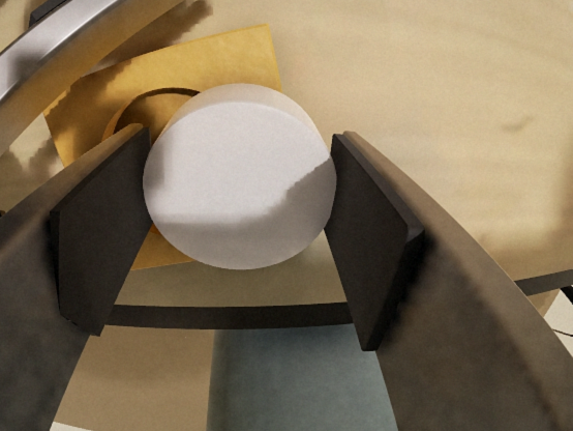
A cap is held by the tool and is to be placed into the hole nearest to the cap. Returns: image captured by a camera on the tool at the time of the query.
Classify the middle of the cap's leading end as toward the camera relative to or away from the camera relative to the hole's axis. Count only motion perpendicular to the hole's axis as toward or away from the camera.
toward
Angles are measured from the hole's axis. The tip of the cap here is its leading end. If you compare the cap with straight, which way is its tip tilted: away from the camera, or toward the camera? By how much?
Toward the camera, 4 degrees
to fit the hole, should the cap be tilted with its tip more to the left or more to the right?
right
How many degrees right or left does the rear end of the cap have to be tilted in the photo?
2° left.
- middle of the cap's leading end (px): [240, 165]
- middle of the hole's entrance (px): [175, 169]
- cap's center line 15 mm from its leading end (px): [239, 190]
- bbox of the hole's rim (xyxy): [99, 87, 257, 238]
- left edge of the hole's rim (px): [100, 148]
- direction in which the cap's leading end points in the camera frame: [0.02, -0.57, 0.82]
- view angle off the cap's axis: 26 degrees
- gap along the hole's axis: 3.3 mm
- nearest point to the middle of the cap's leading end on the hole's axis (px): [173, 173]
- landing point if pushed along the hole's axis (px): [240, 162]
